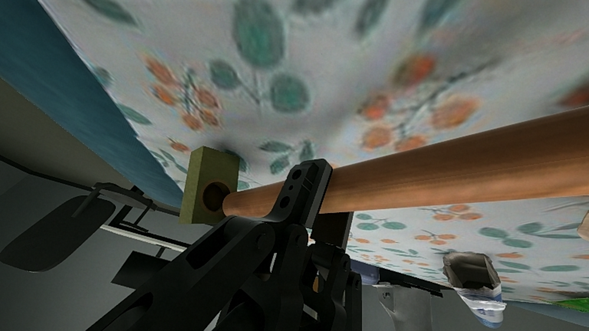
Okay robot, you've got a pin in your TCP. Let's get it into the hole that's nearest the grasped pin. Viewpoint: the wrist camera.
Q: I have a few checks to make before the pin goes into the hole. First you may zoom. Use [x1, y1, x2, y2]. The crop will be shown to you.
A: [190, 150, 320, 280]
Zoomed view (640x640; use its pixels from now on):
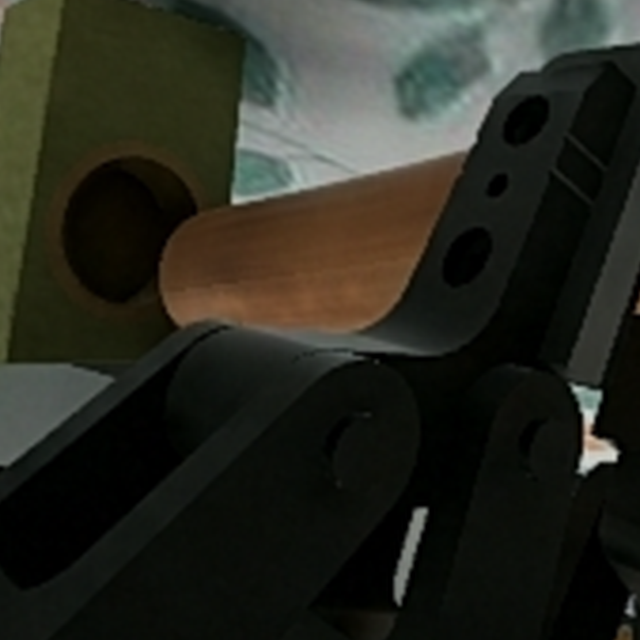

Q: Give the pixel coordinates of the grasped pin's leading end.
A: (215, 274)

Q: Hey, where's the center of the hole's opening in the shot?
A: (136, 229)

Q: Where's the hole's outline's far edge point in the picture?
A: (201, 222)

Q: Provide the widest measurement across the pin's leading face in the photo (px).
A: 130

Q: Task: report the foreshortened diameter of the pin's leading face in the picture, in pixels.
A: 113

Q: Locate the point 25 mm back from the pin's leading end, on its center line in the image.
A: (288, 262)

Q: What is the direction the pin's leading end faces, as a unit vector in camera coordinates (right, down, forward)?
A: [-0.75, 0.23, 0.62]

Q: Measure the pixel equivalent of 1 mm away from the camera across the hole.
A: 4.8

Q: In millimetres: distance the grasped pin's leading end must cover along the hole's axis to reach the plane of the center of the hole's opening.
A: 9.4 mm

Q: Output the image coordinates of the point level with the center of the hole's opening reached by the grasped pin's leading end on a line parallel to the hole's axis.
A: (188, 277)

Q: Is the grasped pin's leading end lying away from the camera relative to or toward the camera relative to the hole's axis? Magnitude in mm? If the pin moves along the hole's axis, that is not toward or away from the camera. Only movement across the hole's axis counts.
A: 10.8 mm away

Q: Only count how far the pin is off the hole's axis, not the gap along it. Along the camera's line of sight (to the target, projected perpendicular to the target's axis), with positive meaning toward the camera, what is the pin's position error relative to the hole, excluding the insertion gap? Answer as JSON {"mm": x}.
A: {"mm": -10.8}

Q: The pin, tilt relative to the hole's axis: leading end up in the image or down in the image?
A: Down

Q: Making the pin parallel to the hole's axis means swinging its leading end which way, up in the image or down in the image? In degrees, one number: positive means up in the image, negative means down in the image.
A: 2.0

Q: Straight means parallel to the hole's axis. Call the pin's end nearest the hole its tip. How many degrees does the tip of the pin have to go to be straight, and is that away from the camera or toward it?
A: 3.7°, toward the camera

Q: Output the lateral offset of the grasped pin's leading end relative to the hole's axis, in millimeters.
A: 15.4
